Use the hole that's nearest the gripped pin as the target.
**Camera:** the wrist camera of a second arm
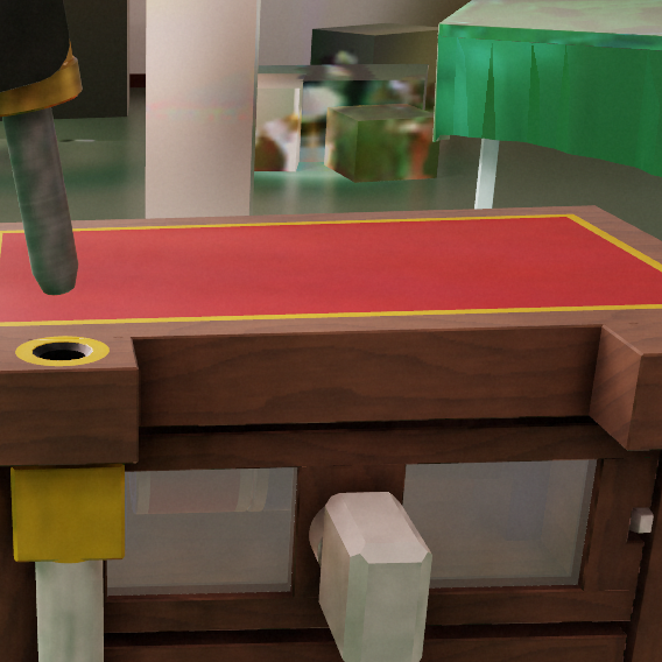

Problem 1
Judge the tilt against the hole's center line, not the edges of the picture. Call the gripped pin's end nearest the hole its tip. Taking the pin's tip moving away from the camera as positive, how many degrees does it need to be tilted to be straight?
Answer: -3.2°
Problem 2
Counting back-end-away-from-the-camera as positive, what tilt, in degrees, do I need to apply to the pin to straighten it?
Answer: 3.2 degrees
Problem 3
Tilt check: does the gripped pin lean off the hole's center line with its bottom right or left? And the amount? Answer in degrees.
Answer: 8.7 deg right
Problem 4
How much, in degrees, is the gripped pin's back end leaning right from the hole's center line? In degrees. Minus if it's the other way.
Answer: -8.7
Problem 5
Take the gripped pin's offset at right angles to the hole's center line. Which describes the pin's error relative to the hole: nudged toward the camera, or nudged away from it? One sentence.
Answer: It's nudged toward the camera.
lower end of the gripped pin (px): [59, 290]
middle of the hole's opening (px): [62, 350]
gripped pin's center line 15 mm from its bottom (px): [38, 175]
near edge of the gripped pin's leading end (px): [59, 297]
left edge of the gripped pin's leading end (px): [40, 293]
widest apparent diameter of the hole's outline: 52 px
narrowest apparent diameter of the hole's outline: 17 px
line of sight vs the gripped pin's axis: 71.2 deg
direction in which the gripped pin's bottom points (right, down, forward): [0.18, 0.89, 0.43]
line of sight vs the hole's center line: 71.5 deg
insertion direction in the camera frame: [0.03, 0.92, 0.39]
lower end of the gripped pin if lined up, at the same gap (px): [60, 269]
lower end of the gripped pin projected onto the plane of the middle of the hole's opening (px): [61, 376]
